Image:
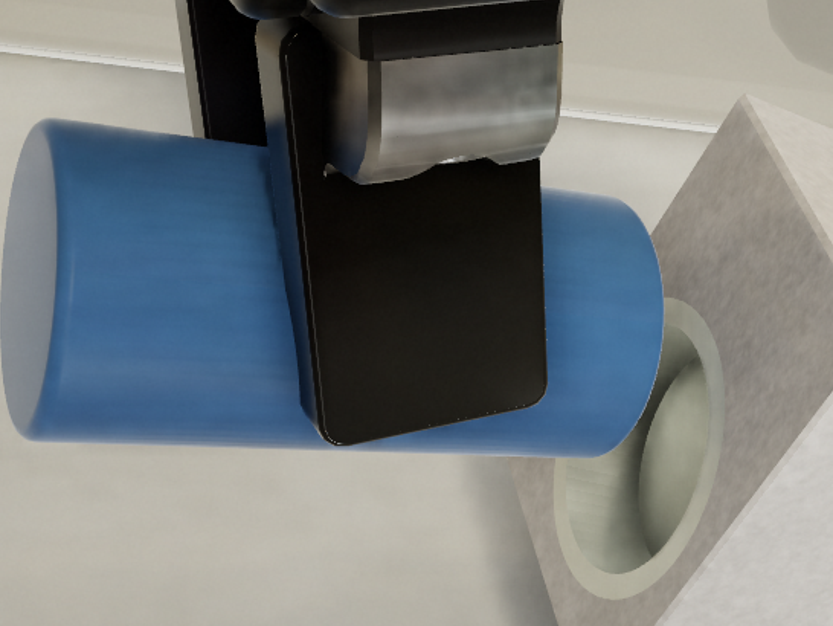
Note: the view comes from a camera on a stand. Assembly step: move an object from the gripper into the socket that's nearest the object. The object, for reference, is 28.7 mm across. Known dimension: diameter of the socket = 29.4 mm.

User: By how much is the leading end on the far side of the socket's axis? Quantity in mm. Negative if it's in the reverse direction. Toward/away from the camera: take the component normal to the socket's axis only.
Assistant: -2.7

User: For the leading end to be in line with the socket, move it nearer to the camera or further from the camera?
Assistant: further

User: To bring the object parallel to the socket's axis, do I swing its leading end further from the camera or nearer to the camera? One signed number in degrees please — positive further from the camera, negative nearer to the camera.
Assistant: 0.6

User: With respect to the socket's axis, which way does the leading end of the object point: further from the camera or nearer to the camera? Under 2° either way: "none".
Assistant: none

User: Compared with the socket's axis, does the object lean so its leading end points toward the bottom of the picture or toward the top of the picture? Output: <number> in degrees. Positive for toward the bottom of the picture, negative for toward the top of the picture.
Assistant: -9.5

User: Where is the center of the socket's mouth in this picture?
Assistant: (633, 446)

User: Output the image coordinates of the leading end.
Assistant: (600, 327)

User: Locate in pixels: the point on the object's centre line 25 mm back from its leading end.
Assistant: (381, 309)

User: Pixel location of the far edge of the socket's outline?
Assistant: (572, 428)

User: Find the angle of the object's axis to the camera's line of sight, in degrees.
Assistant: 61.5

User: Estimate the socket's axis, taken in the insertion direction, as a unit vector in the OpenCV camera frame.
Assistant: [0.78, 0.20, 0.59]

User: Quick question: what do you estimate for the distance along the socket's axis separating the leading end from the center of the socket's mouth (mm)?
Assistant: 9.4

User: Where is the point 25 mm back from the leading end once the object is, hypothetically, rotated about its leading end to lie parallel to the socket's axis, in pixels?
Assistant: (389, 268)

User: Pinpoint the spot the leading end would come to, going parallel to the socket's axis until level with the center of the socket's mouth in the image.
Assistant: (671, 347)
